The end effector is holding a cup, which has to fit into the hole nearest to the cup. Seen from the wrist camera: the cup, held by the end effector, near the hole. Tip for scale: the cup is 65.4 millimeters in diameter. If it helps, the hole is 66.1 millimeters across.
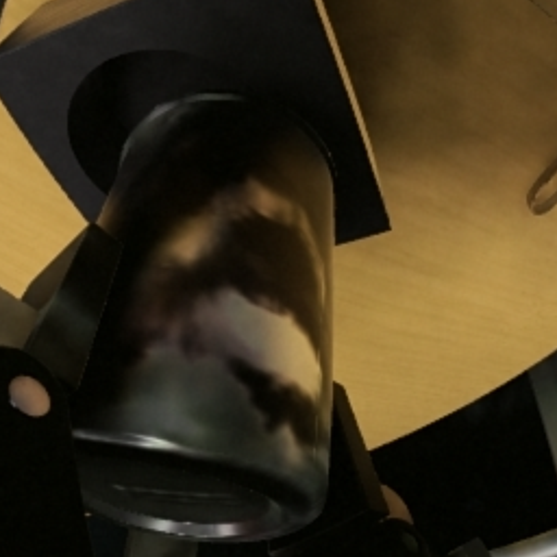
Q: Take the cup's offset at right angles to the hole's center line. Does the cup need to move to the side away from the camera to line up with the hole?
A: No
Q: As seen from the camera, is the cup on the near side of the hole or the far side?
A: far
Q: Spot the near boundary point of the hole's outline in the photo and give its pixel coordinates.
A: [185, 51]
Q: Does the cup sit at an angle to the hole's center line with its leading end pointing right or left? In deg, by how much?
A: 3° right
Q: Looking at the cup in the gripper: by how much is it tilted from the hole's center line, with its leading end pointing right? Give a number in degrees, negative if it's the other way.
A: 3
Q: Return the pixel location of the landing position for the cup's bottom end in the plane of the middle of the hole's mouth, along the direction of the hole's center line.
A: [229, 173]
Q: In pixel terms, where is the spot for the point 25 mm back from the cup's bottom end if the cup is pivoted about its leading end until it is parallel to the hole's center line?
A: [218, 258]
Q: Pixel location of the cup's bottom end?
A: [226, 192]
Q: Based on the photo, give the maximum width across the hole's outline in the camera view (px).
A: 217
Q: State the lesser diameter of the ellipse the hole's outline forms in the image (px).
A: 169
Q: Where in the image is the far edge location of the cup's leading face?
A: [206, 269]
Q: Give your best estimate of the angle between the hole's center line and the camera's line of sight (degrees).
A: 40
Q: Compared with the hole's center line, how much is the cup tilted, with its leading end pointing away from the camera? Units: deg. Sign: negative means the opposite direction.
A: 8
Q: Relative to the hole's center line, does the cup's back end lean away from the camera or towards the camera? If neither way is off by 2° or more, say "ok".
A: Towards
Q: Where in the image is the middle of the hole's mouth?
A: [170, 148]
